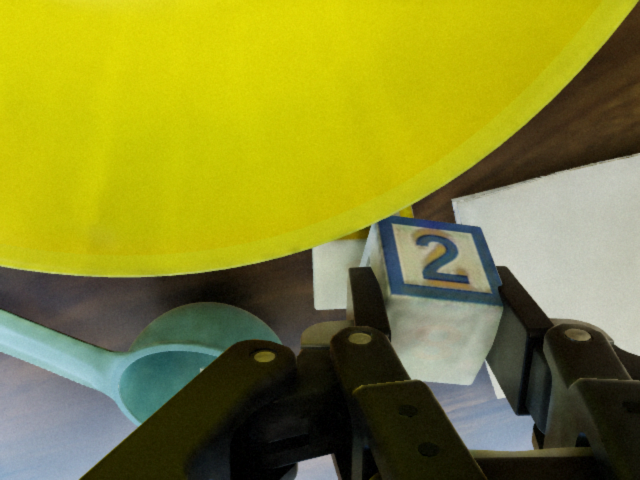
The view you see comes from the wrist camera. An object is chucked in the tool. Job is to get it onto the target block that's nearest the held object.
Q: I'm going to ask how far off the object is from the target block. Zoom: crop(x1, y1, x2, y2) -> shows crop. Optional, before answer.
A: crop(280, 60, 640, 420)
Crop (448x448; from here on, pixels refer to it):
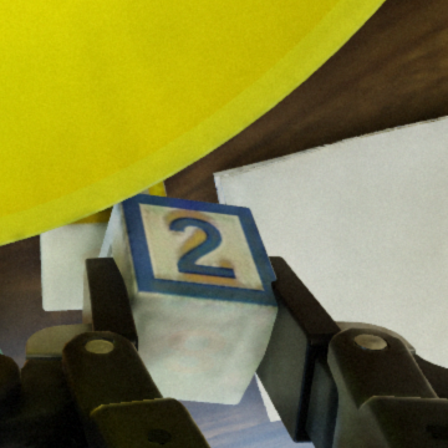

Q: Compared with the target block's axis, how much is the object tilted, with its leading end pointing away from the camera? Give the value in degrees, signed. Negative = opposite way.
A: 3

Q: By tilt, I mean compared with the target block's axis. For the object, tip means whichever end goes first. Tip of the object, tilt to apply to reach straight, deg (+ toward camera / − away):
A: 3°

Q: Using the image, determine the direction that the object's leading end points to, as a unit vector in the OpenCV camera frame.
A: [-0.03, -0.65, 0.76]

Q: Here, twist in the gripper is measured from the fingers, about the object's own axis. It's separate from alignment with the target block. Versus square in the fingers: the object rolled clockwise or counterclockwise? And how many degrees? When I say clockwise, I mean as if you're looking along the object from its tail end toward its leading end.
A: clockwise, 9 degrees

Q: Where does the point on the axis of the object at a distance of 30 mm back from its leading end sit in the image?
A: [189, 351]

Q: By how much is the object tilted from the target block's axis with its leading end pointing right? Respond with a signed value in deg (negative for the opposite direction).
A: 0

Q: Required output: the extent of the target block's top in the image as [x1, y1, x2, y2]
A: [39, 219, 173, 313]

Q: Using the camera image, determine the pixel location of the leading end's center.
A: [166, 248]

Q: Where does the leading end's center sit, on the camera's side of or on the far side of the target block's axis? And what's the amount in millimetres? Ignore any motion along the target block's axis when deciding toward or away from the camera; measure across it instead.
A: camera's side, 5.7 mm

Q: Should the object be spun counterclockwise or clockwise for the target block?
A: Counterclockwise

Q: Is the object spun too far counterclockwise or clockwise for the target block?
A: Clockwise

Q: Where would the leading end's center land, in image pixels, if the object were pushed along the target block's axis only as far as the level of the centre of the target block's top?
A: [165, 241]

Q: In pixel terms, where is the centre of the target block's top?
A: [104, 268]
